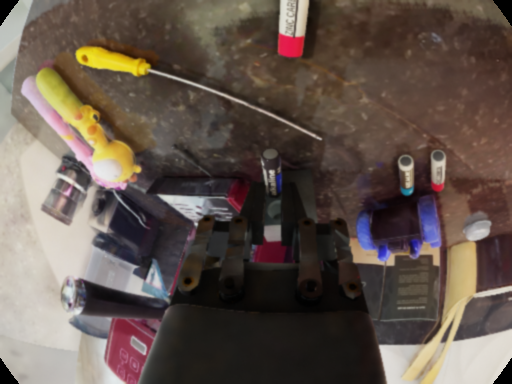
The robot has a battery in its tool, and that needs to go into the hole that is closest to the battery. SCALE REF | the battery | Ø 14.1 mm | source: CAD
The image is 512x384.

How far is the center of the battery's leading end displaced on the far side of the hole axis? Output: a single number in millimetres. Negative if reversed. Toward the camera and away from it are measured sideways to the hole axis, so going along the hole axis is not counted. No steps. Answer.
12.0

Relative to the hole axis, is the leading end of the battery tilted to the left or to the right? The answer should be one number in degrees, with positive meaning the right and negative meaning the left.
-4

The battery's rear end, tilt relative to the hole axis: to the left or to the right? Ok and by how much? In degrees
Right, 4 degrees

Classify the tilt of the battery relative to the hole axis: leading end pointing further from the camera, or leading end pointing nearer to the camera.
Nearer

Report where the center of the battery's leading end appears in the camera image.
(274, 193)

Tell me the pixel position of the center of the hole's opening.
(278, 209)

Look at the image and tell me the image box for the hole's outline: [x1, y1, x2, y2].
[267, 200, 288, 219]

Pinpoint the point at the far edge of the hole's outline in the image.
(276, 200)

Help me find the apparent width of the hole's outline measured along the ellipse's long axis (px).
21 px

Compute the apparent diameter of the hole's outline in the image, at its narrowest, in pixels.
19 px

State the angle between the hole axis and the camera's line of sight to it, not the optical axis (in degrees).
26 degrees

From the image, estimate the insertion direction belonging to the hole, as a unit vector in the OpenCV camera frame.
[0.19, 0.50, 0.85]

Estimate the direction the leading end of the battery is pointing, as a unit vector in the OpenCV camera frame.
[0.13, 0.57, 0.81]

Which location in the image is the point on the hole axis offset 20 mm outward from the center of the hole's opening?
(275, 199)

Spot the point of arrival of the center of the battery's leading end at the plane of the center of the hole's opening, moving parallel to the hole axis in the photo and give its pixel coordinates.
(275, 198)
